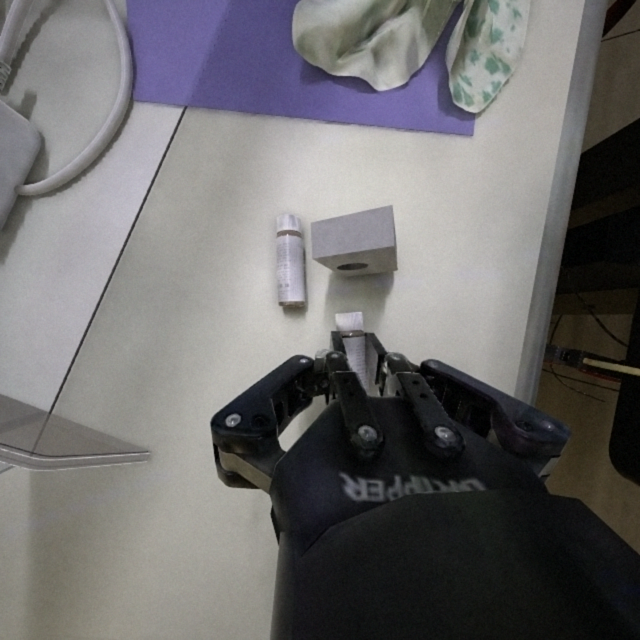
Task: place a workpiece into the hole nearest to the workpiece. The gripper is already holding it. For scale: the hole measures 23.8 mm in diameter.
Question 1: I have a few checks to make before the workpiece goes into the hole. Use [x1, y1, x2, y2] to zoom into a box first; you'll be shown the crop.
[230, 220, 420, 410]
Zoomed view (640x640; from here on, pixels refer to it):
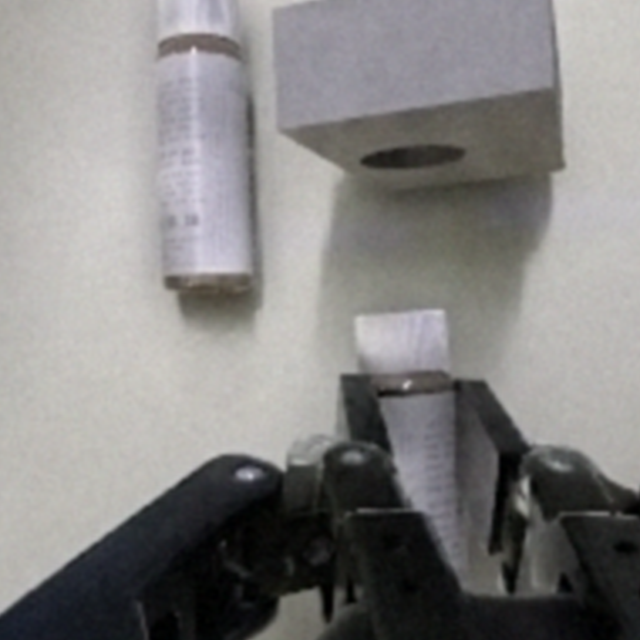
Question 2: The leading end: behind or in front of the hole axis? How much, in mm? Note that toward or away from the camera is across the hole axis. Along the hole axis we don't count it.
Hard to tell from this view: somewhere between 3.0 mm behind and 18.0 mm behind. A closer look or another angle would help.
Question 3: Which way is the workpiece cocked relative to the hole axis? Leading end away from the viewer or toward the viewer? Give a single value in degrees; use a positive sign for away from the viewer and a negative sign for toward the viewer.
1.3
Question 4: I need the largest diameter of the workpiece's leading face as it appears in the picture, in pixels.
90
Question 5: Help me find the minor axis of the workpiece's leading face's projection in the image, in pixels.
3
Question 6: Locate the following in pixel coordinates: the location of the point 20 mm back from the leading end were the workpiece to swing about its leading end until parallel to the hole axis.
[403, 398]
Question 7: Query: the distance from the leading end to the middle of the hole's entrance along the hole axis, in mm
34.8
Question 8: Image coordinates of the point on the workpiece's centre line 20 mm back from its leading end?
[405, 398]
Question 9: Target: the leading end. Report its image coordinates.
[399, 313]
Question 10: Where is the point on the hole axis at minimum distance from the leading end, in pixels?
[420, 312]
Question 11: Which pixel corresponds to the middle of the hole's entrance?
[412, 158]
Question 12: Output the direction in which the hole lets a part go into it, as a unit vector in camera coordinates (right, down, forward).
[-0.05, -1.00, -0.02]
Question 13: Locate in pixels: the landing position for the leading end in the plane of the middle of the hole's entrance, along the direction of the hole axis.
[392, 166]
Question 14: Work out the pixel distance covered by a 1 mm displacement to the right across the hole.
4.5
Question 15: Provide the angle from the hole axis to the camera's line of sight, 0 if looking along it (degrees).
78.1
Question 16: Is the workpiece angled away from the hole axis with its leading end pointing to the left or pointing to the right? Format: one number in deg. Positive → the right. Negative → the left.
-1.1
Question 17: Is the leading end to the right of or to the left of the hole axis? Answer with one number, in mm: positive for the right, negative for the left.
-4.8
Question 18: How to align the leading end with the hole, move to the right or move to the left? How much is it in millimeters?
4.8 mm right
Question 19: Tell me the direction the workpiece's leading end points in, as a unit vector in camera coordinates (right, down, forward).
[-0.07, -1.00, 0.01]
